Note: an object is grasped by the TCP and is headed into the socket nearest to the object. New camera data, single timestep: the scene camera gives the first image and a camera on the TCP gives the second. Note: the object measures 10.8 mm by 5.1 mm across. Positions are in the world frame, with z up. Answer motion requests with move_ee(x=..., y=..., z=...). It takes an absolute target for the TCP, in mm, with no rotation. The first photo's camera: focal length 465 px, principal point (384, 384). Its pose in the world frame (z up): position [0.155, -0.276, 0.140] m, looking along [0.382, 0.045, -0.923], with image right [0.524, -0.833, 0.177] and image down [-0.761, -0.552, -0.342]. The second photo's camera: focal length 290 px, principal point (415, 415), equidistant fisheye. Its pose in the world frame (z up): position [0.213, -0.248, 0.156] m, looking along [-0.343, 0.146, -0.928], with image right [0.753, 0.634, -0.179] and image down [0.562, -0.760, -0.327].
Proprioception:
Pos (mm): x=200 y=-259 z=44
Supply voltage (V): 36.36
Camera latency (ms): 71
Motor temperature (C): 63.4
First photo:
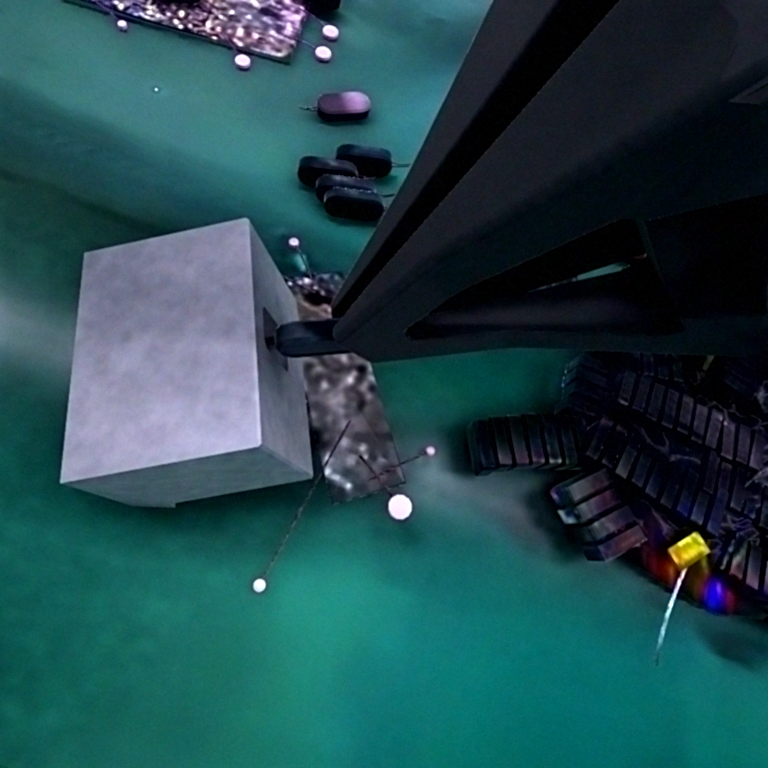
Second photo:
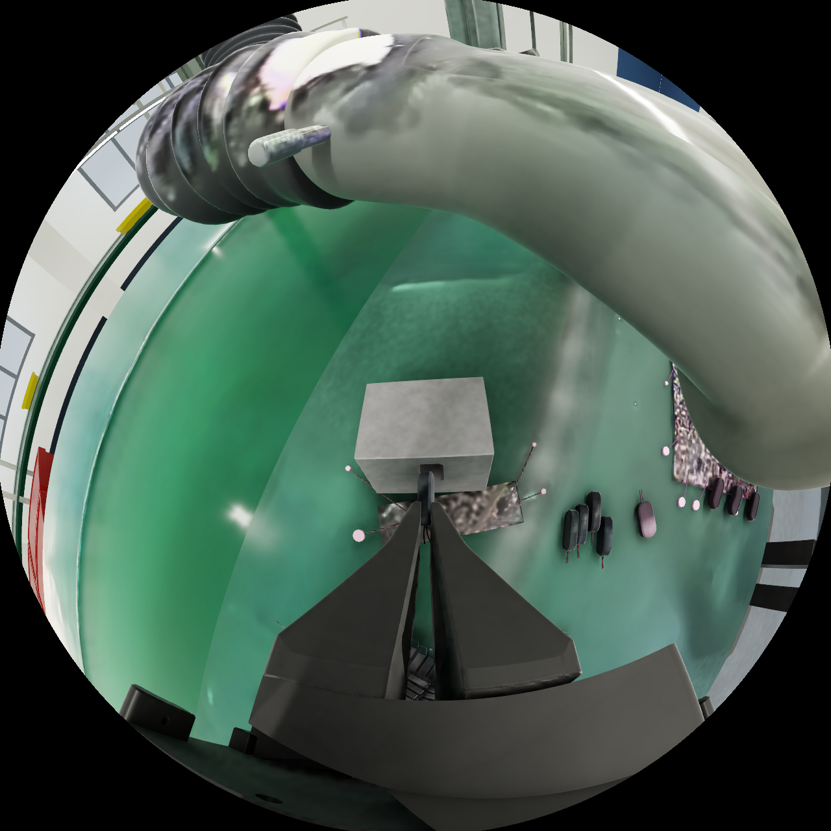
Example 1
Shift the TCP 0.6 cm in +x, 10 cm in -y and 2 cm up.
move_ee(x=206, y=-359, z=64)
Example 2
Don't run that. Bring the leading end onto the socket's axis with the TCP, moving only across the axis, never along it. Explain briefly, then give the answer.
Now at x=200 y=-259 z=44
Move by x=1 y=0 z=-2
x: 200 + 1 = 201
y: -259 + 0 = -259
z: 44 - 2 = 42
Final answer: move_ee(x=201, y=-259, z=42)
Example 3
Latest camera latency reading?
71 ms
